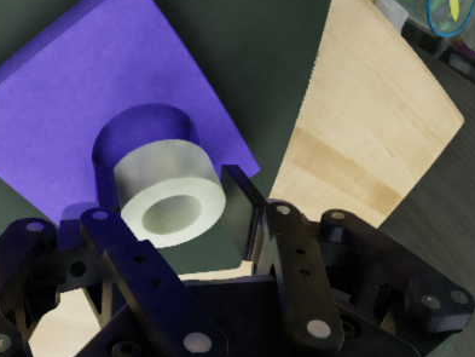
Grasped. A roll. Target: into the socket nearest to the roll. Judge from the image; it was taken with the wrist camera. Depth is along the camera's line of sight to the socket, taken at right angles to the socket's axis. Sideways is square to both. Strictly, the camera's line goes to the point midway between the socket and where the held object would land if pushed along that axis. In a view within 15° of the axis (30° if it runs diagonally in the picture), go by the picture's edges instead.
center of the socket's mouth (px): [147, 152]
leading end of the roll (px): [159, 177]
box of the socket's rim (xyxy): [91, 102, 199, 196]
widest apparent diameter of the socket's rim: 111 px
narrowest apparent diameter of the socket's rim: 89 px
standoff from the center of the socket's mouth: 8.1 mm
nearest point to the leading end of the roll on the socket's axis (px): [152, 164]
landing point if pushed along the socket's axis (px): [154, 166]
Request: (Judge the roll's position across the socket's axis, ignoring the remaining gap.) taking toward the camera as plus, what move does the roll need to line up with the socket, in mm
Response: +8.2 mm
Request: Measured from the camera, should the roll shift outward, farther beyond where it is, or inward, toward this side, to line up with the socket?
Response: Inward
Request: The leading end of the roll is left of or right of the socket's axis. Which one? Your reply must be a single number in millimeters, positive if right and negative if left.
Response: 0.5
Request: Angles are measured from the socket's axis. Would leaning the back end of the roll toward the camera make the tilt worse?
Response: No
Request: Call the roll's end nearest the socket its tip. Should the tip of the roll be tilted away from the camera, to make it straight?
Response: Yes
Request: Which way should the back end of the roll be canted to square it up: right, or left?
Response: It should be canted right.
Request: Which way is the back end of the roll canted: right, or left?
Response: It's canted left.
